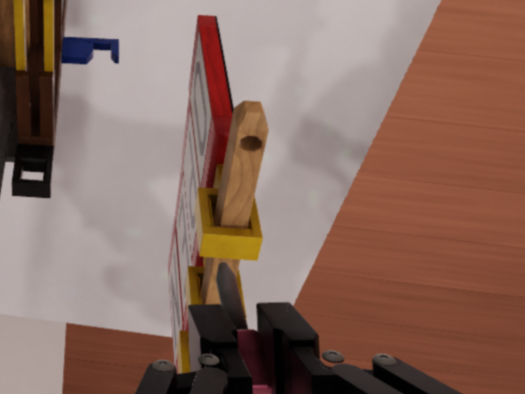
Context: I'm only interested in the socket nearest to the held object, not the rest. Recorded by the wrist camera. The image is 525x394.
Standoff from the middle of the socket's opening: 35 mm
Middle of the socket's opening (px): (250, 143)
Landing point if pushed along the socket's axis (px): (208, 159)

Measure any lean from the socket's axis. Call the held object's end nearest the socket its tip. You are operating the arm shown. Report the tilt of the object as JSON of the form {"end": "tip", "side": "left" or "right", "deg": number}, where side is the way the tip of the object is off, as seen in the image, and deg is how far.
{"end": "tip", "side": "left", "deg": 4}

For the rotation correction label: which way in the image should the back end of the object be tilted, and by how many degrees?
Left, 4°

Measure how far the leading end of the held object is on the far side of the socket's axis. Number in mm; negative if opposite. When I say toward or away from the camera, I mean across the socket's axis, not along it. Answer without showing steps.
5

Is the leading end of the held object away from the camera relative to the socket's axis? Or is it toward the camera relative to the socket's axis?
Away

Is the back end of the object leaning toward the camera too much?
No
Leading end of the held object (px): (222, 263)
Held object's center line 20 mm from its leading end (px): (240, 343)

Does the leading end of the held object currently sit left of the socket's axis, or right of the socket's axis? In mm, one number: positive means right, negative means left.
-13

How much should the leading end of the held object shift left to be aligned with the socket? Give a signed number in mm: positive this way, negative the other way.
-13
